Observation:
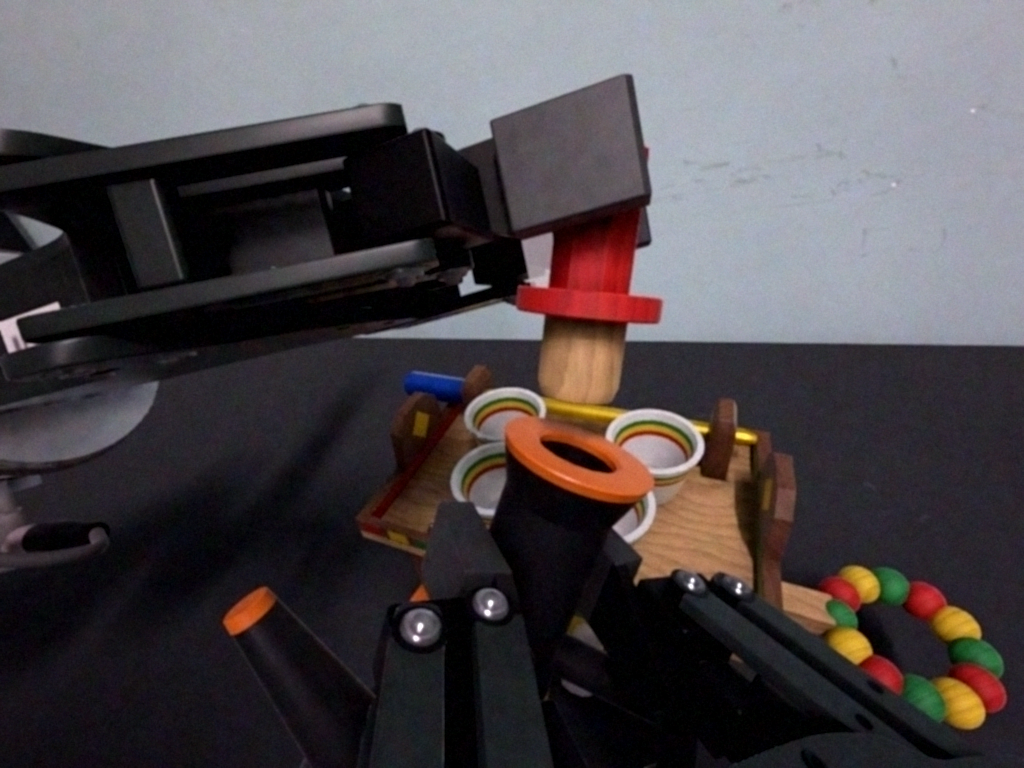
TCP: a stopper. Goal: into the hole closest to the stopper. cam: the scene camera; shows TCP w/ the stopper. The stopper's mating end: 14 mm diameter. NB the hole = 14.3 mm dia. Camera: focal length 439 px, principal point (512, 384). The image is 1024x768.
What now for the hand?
Tilt the stopper's rear end 13° right, pivoting on its leading end. Shift the stopper 4 mm right. Then slide it straight in.
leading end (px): (576, 396)
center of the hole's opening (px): (578, 449)
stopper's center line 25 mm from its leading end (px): (594, 248)
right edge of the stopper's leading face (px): (614, 401)
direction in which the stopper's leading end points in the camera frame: [-0.09, 0.97, 0.21]
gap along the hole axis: 9 mm
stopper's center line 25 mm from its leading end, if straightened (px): (629, 255)
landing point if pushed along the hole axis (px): (559, 441)
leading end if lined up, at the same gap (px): (596, 404)
